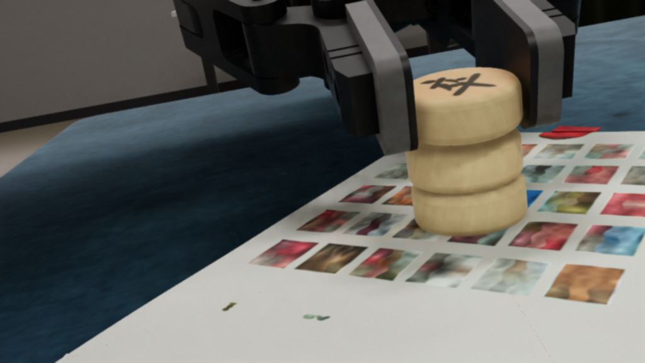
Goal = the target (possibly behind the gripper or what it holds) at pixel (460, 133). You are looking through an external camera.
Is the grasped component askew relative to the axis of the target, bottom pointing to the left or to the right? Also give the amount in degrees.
Left, 1 degree
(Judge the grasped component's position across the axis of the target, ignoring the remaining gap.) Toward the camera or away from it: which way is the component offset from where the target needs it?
Toward
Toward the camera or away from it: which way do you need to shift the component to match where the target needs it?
Away
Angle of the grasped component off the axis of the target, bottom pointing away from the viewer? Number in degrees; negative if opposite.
+6
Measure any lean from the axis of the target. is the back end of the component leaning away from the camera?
no
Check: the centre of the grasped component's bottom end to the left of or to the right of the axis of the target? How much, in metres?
Right, 0.0005 m
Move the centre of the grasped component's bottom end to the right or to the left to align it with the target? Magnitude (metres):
Left, 0.0005 m
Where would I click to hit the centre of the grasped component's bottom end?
[462, 126]
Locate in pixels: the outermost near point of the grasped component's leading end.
[464, 147]
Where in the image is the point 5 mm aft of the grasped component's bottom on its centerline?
[460, 104]
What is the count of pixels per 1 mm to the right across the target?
4.6
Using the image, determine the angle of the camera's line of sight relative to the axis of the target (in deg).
75 degrees
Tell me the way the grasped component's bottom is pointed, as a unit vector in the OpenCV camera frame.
[0.17, 0.91, 0.38]
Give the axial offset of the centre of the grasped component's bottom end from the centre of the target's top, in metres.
0.0027 m
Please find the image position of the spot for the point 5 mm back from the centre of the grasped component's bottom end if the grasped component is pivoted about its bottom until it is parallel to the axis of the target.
[459, 103]
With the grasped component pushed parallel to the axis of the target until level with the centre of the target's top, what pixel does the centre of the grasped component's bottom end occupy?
[463, 138]
